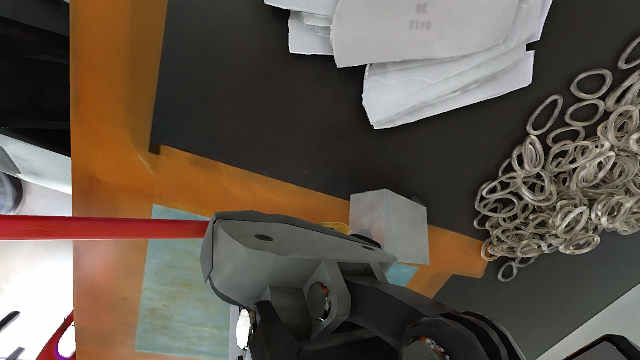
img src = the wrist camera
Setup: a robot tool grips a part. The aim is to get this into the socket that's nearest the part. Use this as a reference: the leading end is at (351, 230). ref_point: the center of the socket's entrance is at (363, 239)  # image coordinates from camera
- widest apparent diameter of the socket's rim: 22 px
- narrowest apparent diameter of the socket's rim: 17 px
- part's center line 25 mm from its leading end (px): (322, 230)
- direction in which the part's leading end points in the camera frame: [0.74, 0.15, 0.65]
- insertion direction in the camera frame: [0.74, 0.28, 0.61]
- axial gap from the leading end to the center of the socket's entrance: 8.2 mm
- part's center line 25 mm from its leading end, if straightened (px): (322, 223)
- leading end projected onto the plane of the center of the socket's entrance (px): (360, 232)
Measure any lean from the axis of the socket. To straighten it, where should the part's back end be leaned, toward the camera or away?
It should be leaned away from the camera.
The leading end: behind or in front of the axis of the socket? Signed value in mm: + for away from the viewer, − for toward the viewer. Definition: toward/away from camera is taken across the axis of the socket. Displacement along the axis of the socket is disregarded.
3.9
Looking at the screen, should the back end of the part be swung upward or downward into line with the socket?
upward
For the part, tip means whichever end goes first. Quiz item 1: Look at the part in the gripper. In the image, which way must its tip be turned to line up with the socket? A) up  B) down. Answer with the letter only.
B
